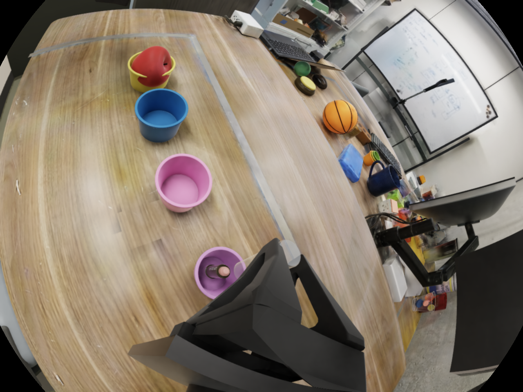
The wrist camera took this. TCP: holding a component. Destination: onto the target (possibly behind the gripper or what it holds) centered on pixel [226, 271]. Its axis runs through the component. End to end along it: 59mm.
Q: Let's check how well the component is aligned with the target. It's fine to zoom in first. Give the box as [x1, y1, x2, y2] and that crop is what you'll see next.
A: [180, 220, 280, 320]
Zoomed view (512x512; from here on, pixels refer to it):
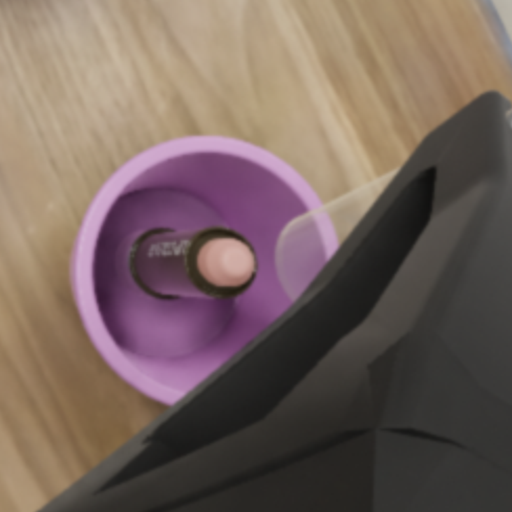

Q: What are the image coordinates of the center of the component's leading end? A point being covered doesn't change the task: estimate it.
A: (328, 266)

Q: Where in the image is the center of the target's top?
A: (237, 261)

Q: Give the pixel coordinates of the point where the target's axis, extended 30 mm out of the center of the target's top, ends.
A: (295, 260)

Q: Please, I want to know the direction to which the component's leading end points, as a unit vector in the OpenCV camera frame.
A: [-0.57, 0.48, 0.66]

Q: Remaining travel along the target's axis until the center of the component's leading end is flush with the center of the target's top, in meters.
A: 0.036 m

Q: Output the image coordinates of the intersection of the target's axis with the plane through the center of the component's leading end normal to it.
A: (309, 259)

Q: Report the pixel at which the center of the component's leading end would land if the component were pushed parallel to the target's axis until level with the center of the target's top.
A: (252, 267)

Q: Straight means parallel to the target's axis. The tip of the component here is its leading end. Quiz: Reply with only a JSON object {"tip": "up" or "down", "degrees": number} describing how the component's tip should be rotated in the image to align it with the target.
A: {"tip": "up", "degrees": 10}

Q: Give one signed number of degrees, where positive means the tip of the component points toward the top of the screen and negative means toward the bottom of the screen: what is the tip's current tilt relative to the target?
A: -10

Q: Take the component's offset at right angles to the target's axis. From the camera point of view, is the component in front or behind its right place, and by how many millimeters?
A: Behind, 3 mm

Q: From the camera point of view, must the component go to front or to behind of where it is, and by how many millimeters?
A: To front, 3 mm

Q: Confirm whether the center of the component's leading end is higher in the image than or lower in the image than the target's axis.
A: Lower

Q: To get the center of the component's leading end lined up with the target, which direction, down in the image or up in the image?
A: Up
